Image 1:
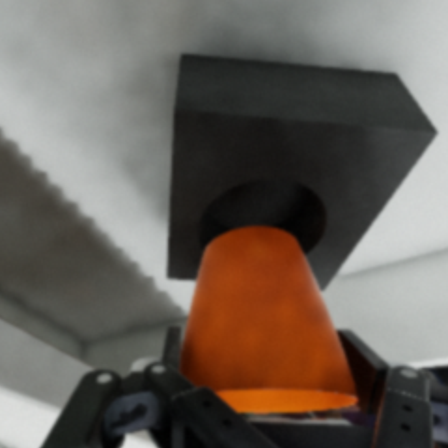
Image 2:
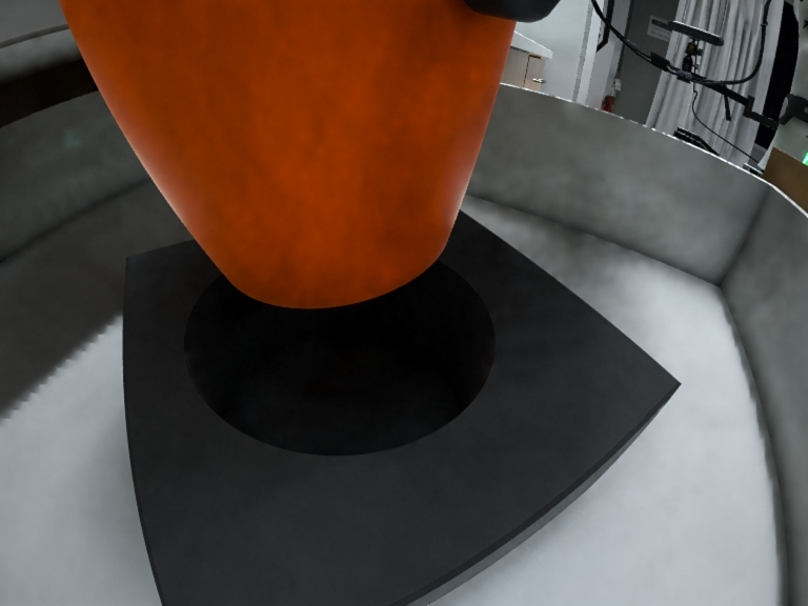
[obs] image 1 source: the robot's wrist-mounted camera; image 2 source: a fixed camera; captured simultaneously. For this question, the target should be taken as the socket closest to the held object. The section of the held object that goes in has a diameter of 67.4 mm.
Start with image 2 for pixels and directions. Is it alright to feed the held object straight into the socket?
Not yet. Swing the held object's back end 8° right and 6° farther from the camera, pivoting on its leading end. Shift the held object 7 mm closer to the camera. Then slide it straight in.
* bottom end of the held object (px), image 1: [250, 253]
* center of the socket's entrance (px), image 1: [259, 232]
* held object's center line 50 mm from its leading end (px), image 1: [256, 341]
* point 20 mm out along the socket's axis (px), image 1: [262, 258]
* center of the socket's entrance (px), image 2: [339, 314]
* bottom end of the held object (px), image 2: [332, 227]
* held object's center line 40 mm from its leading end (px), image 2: [305, 40]
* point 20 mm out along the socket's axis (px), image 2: [338, 238]
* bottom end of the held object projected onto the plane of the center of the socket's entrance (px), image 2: [333, 294]
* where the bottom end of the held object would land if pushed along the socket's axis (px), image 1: [247, 229]
